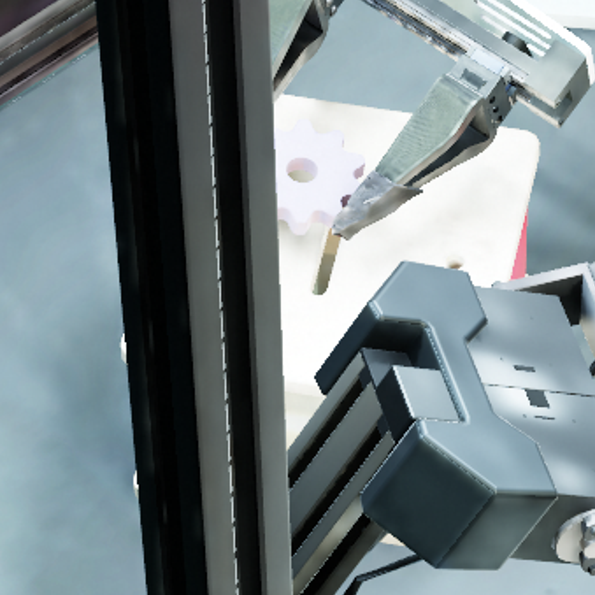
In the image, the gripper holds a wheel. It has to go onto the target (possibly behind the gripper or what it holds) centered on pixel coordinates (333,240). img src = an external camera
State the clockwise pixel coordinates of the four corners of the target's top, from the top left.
(199, 80), (542, 131), (476, 410), (116, 352)
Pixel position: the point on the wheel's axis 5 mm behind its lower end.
(301, 175)
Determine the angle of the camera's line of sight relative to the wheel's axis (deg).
38°
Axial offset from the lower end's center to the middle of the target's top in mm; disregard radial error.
31 mm
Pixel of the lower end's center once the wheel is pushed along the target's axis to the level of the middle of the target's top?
(301, 229)
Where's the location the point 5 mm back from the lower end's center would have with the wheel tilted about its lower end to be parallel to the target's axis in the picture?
(299, 175)
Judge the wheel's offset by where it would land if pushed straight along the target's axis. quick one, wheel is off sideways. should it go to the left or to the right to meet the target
to the right
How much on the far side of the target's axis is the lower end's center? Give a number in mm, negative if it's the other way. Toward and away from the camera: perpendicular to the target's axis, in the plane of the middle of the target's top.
6
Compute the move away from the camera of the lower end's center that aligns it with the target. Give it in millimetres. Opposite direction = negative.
-6
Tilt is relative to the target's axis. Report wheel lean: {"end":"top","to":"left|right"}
{"end":"top","to":"right"}
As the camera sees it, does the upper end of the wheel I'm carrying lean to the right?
Yes
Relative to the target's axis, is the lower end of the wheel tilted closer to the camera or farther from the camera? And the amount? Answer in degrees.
Farther, 2°
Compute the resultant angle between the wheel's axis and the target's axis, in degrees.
6°
